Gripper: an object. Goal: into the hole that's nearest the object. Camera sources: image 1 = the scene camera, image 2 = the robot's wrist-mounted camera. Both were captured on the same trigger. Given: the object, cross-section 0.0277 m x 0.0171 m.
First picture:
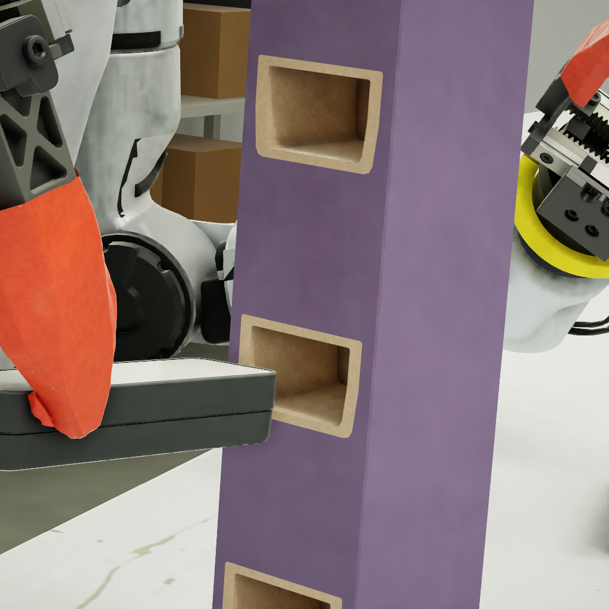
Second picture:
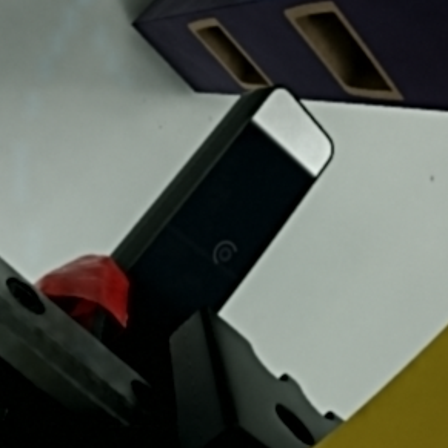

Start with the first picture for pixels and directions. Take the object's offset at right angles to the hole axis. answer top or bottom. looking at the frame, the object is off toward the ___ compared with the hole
bottom

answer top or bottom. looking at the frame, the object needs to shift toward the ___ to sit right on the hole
top

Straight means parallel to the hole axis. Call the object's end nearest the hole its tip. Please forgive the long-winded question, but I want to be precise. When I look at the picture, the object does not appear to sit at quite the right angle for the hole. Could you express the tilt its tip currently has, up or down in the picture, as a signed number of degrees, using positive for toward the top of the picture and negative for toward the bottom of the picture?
-5°

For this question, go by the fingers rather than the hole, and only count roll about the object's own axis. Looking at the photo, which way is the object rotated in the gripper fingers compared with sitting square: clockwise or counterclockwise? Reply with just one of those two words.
clockwise

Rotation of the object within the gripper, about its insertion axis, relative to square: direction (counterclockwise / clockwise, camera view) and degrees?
clockwise, 10°

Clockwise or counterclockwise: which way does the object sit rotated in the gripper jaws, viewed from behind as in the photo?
Clockwise

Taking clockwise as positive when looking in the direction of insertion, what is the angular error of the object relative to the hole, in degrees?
-4°

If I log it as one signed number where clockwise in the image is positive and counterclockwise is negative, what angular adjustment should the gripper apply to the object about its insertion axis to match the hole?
4°
